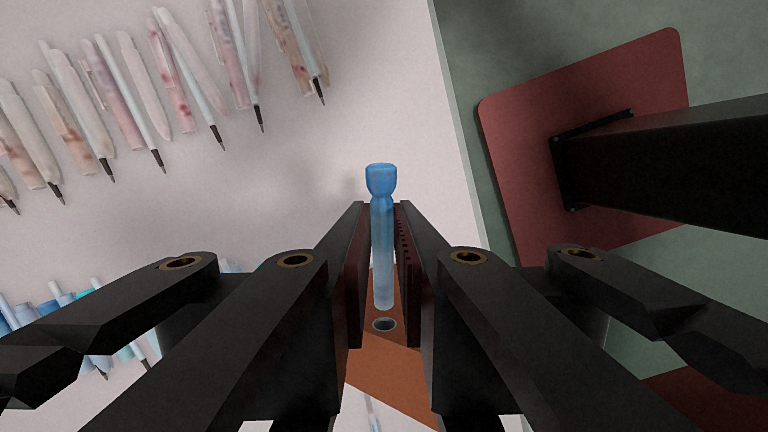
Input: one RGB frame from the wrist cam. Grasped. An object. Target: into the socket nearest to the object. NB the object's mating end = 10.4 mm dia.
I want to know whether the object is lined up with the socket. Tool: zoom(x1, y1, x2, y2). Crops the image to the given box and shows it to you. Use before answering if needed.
zoom(330, 210, 480, 360)
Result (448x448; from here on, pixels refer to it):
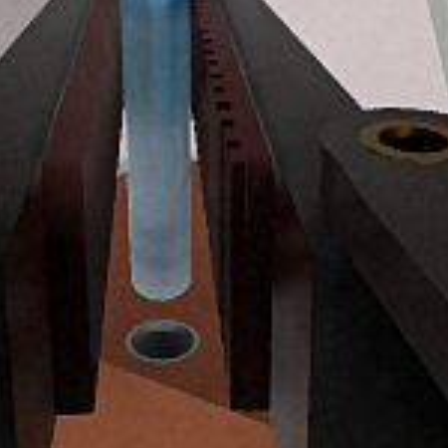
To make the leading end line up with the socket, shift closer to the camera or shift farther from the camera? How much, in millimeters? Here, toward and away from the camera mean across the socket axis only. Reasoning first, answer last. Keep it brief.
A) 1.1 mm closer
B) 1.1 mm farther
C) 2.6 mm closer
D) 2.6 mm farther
Leading end at (161, 278), socket at (162, 340)
Gap along the axis ≈ 14.0 mm
Pushed straight in, it lands at (163, 348)
Its miss has a component of 8.3 px closer to the camera
Scale that way ≈ 3.24 px/mm
Offset = 8.3 / 3.24 = 2.6 mm
=> D
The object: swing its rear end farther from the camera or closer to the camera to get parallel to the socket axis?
farther
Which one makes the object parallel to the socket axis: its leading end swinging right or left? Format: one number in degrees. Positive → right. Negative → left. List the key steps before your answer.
Leading end at (161, 278)
50 mm back along its center line: (155, 26)
If it were straight, that would be at (153, 6)
The difference has a component of 1.3 px right
At about 6.2 px/mm, that's 1.3 / 6.2 = 0.2 mm
Its rear end leans asin(0.2 / 50) = 0° that way
=> 0
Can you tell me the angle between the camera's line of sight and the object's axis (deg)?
48°
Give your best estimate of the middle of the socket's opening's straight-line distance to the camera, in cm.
16.1 cm
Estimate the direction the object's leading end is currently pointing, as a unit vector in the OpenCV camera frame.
[0.02, 0.91, 0.40]
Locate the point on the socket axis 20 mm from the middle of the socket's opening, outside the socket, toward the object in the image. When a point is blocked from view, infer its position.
(160, 241)
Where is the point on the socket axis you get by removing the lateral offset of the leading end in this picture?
(160, 271)
